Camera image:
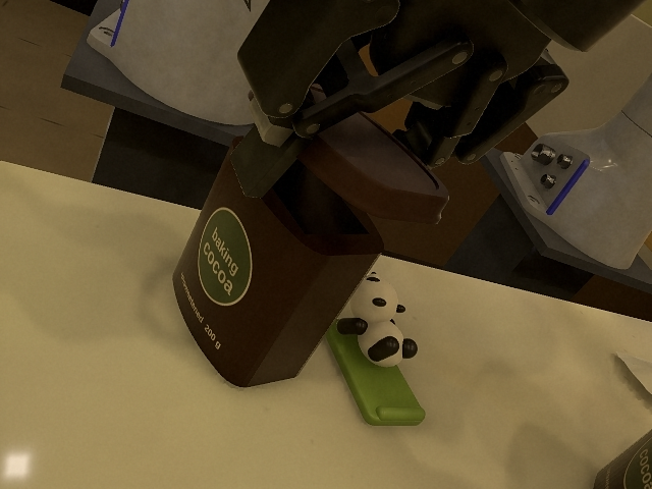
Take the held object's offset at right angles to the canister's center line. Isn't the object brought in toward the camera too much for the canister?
Yes
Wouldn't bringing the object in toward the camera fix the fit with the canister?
No
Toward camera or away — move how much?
24.7 mm away from the camera.
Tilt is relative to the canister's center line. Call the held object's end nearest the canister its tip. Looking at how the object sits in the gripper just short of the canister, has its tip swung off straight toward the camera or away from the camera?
Its tip has swung 6° toward the camera.
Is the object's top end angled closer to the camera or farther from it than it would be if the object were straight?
It's angled farther from the camera.
